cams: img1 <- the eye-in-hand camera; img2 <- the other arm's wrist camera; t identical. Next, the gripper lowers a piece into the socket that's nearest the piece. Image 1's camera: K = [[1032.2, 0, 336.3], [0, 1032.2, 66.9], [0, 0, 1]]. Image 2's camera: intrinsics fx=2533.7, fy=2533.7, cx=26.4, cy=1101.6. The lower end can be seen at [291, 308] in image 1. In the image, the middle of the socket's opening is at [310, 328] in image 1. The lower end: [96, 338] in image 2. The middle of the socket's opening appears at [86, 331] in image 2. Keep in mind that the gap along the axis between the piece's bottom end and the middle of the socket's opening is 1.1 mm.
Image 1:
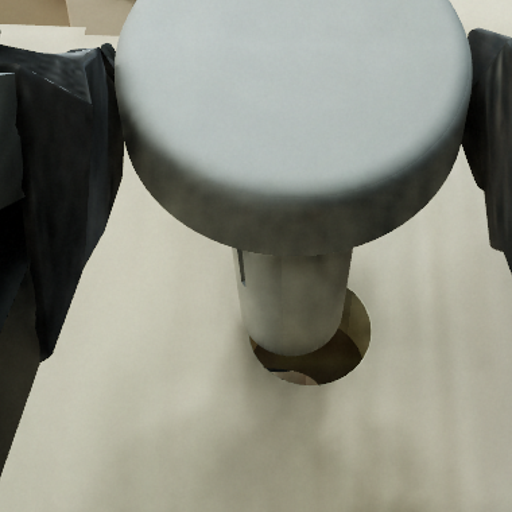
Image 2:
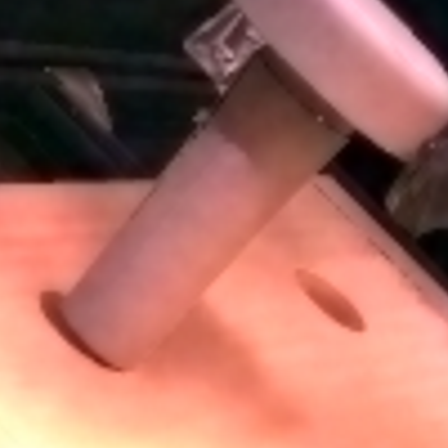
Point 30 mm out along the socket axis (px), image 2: [217, 158]
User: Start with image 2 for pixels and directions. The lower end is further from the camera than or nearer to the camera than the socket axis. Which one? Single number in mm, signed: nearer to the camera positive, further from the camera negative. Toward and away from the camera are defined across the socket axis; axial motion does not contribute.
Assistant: 2.9
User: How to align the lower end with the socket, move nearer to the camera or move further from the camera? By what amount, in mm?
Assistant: 2.9 mm further
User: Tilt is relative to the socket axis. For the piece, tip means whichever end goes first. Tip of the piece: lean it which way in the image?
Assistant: Right
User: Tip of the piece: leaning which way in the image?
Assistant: Left
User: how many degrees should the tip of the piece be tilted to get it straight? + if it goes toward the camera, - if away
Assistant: -4.9°
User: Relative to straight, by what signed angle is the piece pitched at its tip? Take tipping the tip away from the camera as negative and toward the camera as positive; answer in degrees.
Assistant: +4.9°
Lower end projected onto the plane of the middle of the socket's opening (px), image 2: [91, 344]
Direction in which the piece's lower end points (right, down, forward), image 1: [-0.04, 0.62, 0.78]
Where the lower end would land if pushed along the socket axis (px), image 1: [291, 313]
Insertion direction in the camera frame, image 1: [-0.06, 0.69, 0.72]
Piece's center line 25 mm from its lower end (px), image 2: [214, 197]
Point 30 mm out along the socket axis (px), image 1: [319, 192]
